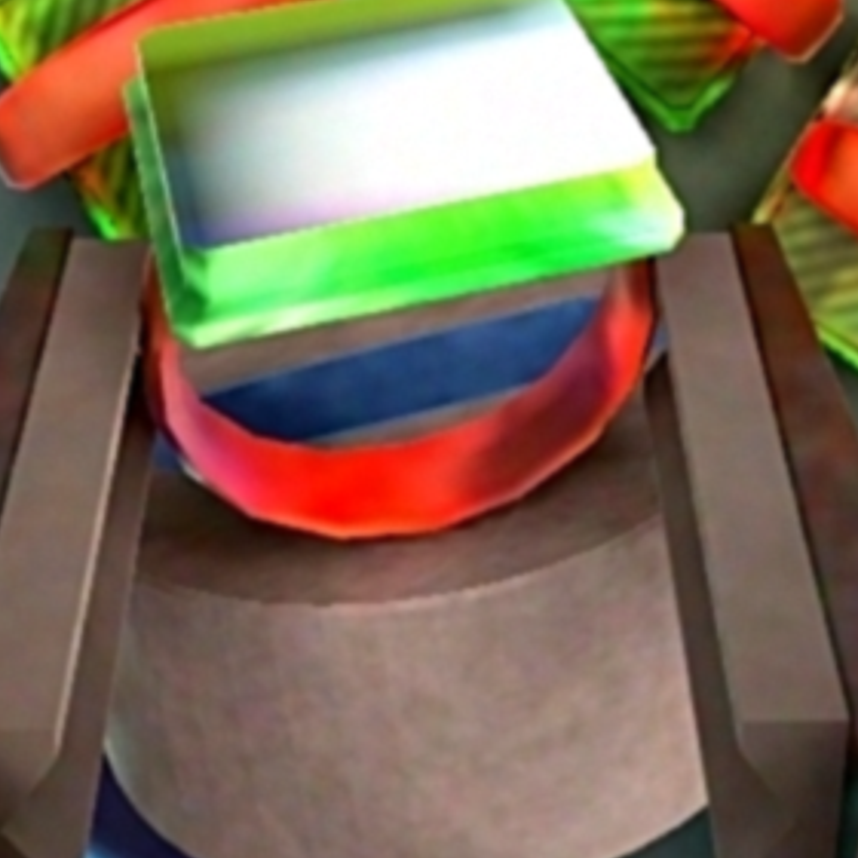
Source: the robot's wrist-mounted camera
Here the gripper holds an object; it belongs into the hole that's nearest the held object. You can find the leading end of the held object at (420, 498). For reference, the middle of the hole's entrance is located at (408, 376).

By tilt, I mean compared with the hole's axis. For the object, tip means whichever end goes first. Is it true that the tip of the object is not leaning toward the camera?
Yes
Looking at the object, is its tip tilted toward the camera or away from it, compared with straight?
away
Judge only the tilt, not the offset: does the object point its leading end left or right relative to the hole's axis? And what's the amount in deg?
left, 3°
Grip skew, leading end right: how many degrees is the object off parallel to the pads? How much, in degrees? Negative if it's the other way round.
4
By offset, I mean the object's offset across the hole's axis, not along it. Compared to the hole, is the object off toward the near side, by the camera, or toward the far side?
Toward the near side, 25.8 mm.
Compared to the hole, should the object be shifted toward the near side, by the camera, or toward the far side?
Toward the far side, 25.8 mm.
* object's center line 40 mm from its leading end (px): (386, 163)
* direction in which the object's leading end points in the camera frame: [0.07, 0.90, 0.44]
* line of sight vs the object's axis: 48°
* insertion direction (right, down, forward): [0.14, 0.95, 0.29]
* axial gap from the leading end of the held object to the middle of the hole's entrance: 1.1 mm
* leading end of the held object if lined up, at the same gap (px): (407, 367)
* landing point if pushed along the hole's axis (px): (421, 508)
